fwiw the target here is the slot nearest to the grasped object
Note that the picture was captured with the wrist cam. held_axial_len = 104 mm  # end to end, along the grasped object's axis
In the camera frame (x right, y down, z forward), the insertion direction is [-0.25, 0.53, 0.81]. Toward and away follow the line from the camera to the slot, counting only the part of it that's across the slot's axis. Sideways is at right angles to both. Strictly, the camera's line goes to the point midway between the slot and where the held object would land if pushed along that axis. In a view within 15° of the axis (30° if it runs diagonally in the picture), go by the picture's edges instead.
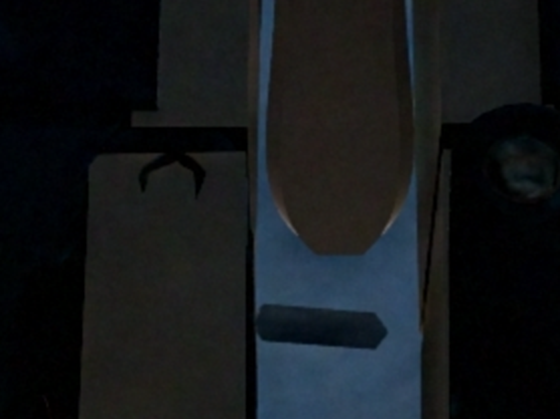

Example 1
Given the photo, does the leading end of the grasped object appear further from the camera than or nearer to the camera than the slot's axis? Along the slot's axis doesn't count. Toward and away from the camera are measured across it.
Nearer
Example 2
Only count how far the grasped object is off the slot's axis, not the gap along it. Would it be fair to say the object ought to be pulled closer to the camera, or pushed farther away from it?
pushed
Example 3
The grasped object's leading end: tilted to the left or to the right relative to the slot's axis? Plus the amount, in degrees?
Right, 12 degrees
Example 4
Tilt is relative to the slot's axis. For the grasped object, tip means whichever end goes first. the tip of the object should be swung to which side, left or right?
left
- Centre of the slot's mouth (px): (319, 326)
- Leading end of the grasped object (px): (339, 244)
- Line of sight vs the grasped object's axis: 28 degrees
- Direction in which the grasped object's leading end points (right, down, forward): [-0.04, 0.60, 0.80]
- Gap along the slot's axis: 24 mm
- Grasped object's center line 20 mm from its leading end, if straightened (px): (392, 142)
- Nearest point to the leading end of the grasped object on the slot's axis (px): (375, 223)
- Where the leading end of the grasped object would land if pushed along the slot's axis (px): (285, 346)
